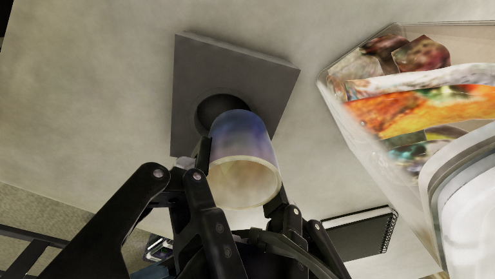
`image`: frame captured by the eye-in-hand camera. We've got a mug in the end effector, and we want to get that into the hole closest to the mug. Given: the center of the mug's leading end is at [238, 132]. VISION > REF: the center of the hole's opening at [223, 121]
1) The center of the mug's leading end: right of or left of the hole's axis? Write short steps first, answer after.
Leading end at [238, 132], hole at [223, 121]
Gap along the axis ≈ 8.5 mm
Pushed straight in, it lands at [238, 127]
Its miss has a component of 14.2 px right
Scale that way ≈ 0.99 px/mm
Offset = 14.2 / 0.99 = 14.3 mm
Answer: right
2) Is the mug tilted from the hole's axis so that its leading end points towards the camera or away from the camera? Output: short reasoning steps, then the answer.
If it were straight, the mug would be seen about 33° from end-on
It's seen about 36° from end-on
Its rear end leans 36 - 33 = 3° away from the camera, so its leading end points towards the camera
Answer: towards
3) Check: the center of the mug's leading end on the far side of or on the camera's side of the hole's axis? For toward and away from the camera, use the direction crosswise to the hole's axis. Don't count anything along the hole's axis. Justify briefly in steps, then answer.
Leading end at [238, 132], hole at [223, 121]
Gap along the axis ≈ 8.5 mm
Pushed straight in, it lands at [238, 127]
Its miss has a component of 5.7 px away from the camera
Scale that way ≈ 0.85 px/mm
Offset = 5.7 / 0.85 = 6.7 mm
Answer: far side
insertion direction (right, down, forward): [-0.07, -0.57, 0.82]
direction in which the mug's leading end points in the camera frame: [-0.05, -0.63, 0.78]
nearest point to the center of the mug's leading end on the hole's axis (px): [223, 126]
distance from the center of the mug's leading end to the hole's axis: 15.9 mm
